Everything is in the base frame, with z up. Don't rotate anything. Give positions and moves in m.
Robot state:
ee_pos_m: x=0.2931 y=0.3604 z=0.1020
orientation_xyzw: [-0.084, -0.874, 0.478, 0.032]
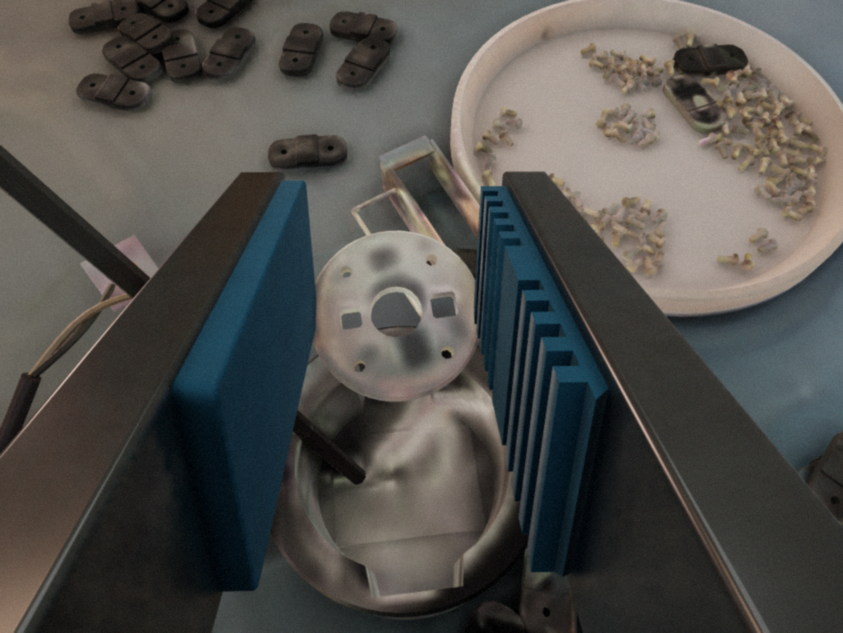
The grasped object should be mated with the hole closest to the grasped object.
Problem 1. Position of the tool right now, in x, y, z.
x=0.2931 y=0.3604 z=0.1020

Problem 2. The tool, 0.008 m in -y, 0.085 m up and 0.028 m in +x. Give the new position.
x=0.3211 y=0.3524 z=0.1870
